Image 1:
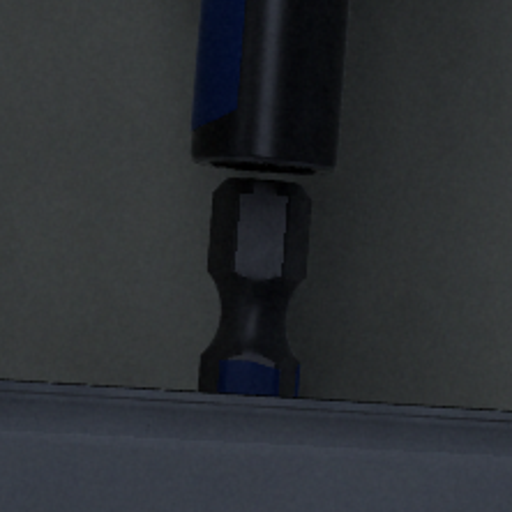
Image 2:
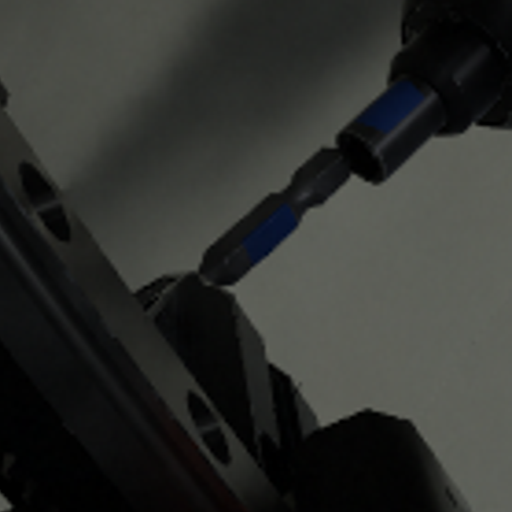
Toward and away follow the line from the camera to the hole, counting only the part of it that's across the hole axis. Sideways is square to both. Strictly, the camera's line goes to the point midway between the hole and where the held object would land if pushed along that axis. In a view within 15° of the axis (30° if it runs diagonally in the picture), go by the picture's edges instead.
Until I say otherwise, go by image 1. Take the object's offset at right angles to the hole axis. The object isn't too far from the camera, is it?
Yes, it is.

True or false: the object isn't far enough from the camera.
False

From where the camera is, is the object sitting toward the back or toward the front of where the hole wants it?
back
